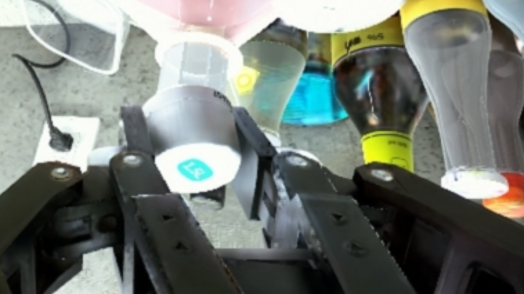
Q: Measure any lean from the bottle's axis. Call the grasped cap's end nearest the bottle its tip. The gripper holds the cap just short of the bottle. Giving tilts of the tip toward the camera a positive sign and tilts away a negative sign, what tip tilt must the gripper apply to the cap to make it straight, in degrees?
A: +12°

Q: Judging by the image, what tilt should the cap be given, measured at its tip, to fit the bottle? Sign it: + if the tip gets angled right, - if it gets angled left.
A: 14°

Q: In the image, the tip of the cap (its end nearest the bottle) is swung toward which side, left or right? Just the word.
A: left

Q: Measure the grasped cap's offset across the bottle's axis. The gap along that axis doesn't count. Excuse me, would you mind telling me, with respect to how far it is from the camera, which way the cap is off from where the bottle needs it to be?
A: Too near the camera

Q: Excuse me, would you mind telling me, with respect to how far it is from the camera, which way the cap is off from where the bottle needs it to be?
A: Too near the camera
